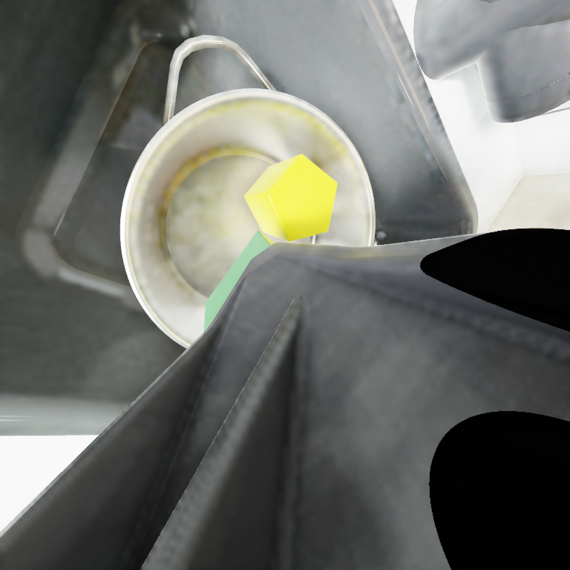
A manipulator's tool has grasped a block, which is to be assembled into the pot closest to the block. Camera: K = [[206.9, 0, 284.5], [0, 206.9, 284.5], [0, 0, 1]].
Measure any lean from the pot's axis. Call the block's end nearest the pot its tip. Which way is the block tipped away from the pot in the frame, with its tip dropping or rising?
rising

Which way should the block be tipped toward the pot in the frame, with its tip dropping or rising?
dropping

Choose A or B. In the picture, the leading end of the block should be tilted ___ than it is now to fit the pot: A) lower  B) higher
A

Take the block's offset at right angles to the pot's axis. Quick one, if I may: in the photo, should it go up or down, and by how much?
Up, 10.0 mm

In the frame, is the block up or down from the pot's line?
It's down from the line in the frame.

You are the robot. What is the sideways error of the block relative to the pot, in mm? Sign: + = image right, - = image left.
-14.7 mm

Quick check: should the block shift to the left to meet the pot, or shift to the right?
It should shift to the right.

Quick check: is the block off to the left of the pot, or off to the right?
It's off to the left.

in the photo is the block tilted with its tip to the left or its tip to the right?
right

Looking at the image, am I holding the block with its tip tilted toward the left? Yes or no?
No

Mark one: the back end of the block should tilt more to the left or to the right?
right
